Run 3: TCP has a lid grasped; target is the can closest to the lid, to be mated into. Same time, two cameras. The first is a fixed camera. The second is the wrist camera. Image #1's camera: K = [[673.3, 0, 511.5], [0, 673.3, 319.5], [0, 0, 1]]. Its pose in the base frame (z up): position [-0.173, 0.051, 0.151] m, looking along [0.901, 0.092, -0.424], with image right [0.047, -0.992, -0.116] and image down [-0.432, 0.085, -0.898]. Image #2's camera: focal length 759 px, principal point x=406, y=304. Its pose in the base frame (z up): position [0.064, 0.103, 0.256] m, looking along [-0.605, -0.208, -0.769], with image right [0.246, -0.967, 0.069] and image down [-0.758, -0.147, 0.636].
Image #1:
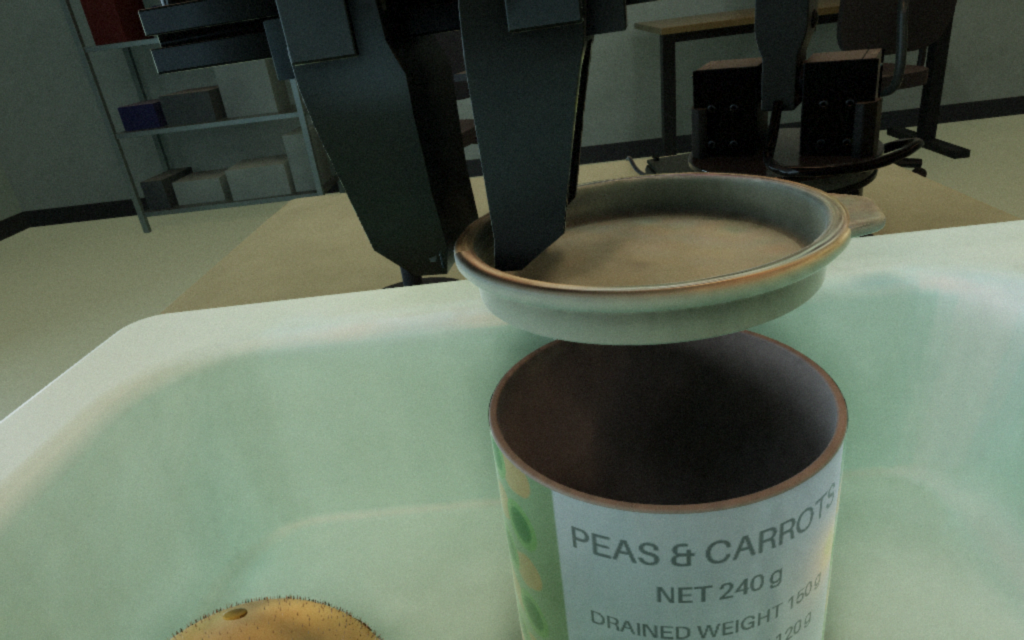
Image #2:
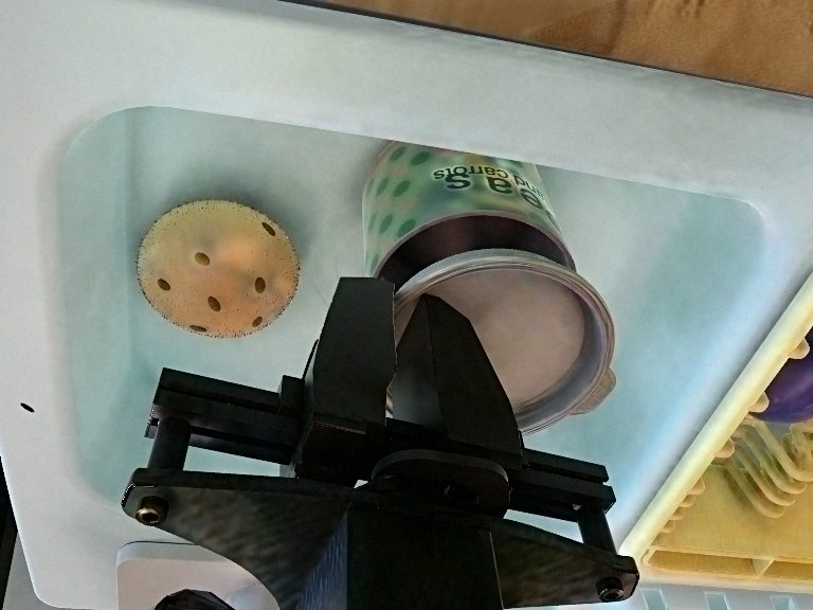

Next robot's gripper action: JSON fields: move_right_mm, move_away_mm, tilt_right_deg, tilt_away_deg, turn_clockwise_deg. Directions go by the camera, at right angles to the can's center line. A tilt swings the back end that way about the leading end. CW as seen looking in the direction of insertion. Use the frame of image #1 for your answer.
{"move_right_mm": 1.8, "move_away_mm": -5.2, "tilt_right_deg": 1, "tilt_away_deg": -1, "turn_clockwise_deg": 0}
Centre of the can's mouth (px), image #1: x=658, y=393
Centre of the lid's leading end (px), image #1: x=643, y=269
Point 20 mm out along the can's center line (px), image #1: x=655, y=293
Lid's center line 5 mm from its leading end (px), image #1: x=642, y=243
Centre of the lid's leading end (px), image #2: x=485, y=337
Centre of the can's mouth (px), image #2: x=472, y=300
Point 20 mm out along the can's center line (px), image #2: x=482, y=346
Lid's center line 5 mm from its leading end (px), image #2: x=488, y=350
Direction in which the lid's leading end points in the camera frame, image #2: [-0.06, -0.62, 0.78]
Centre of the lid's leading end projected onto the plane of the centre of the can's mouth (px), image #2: x=474, y=286
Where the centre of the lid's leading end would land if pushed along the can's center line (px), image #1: x=647, y=379
